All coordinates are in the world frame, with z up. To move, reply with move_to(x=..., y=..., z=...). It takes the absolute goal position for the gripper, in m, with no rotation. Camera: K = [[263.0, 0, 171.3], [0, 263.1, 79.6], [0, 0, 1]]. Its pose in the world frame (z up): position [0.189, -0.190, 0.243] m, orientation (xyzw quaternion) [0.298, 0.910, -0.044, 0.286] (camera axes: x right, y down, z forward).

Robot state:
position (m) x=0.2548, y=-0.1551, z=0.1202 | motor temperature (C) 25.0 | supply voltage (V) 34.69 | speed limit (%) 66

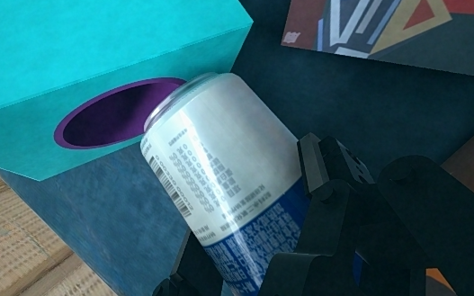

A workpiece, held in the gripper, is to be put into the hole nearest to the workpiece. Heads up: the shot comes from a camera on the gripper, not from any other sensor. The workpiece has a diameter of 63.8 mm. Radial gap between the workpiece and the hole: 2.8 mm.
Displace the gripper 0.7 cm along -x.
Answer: move_to(x=0.2478, y=-0.1551, z=0.1202)
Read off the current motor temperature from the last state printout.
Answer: 25.0 C
